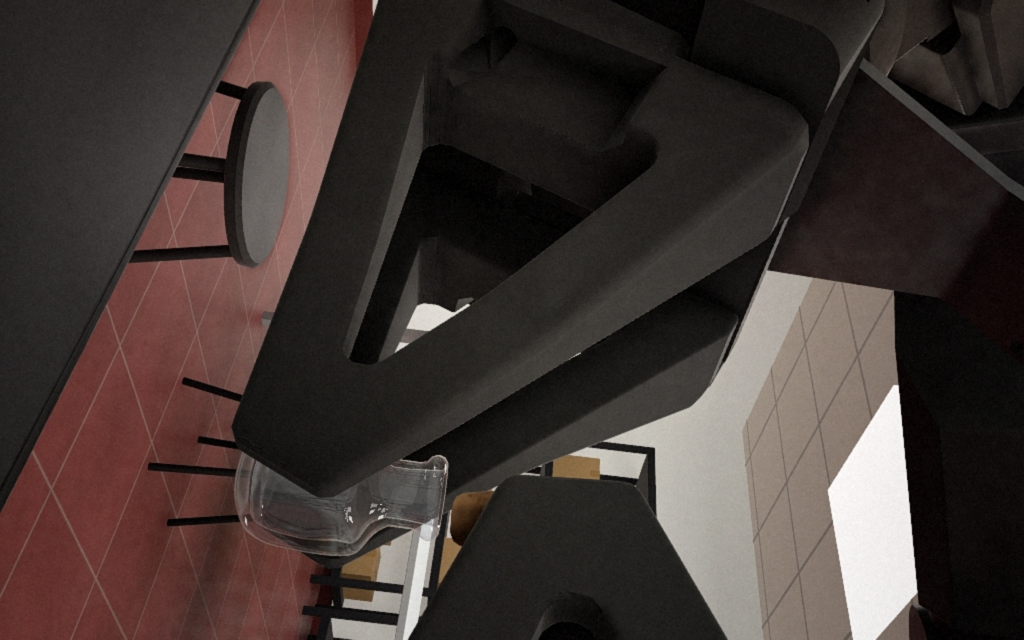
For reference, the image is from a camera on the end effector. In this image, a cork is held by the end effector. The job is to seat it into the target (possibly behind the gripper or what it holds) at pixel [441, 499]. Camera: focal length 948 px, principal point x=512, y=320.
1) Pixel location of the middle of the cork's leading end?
x=453, y=517

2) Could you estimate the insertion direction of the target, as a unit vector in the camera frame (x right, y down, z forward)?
[-0.99, -0.12, -0.01]

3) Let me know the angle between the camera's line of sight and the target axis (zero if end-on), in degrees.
87.9

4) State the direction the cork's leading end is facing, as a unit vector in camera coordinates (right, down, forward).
[-0.97, -0.06, 0.22]

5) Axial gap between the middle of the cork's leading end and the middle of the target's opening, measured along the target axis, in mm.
2.0 mm

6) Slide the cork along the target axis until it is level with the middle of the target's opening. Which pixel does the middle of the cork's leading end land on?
x=434, y=515

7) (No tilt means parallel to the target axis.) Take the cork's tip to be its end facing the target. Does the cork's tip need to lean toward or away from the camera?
It needs to lean toward the camera.

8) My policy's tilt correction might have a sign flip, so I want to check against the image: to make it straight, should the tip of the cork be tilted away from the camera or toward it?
The tip should be tilted toward the camera.

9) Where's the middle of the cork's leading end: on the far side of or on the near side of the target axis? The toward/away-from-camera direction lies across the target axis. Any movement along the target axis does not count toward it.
near side

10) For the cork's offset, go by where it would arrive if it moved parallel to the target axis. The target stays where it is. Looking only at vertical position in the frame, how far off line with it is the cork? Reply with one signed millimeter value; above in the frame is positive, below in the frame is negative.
-1.9 mm

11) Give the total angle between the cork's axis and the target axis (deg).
14.0
